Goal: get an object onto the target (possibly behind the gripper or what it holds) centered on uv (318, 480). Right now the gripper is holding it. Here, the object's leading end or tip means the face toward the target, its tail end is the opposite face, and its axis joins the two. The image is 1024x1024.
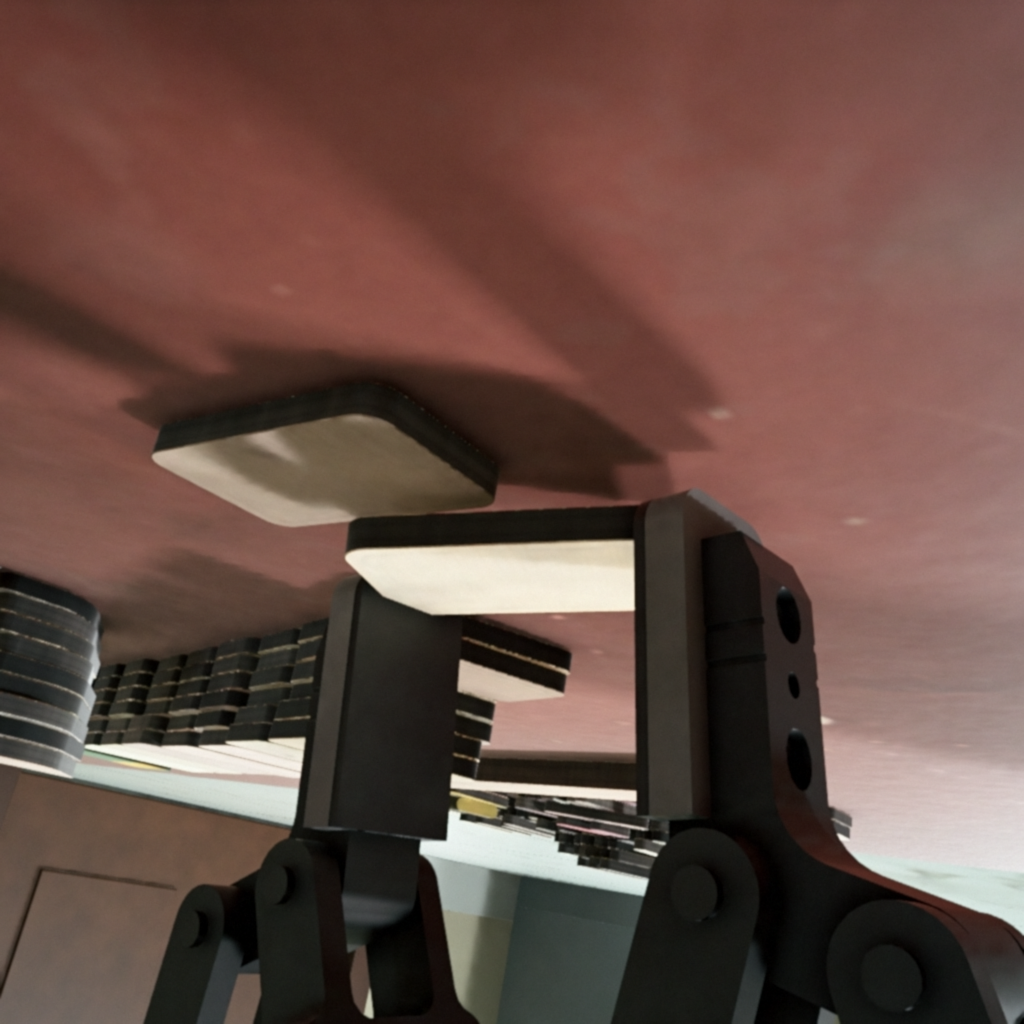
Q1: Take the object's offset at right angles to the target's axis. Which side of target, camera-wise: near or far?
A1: Near.
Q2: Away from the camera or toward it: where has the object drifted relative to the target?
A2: Toward it
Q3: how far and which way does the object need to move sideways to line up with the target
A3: 32.4 mm left
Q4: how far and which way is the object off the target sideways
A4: 32.4 mm right
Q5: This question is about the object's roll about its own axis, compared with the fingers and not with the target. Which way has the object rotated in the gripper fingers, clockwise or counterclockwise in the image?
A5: Clockwise
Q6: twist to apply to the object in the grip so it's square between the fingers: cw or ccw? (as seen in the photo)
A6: ccw
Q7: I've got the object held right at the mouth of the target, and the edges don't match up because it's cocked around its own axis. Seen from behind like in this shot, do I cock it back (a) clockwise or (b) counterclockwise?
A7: b
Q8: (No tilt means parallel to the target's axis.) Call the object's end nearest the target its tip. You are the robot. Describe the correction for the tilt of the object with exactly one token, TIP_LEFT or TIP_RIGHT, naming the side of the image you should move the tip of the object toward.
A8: TIP_RIGHT
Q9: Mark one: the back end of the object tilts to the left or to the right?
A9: right
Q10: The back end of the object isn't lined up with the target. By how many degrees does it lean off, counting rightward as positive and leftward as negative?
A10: +7°
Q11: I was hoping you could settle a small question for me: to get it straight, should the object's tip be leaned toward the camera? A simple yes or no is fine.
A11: Yes
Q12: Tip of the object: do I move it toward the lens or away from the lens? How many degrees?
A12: Toward the lens, 3°
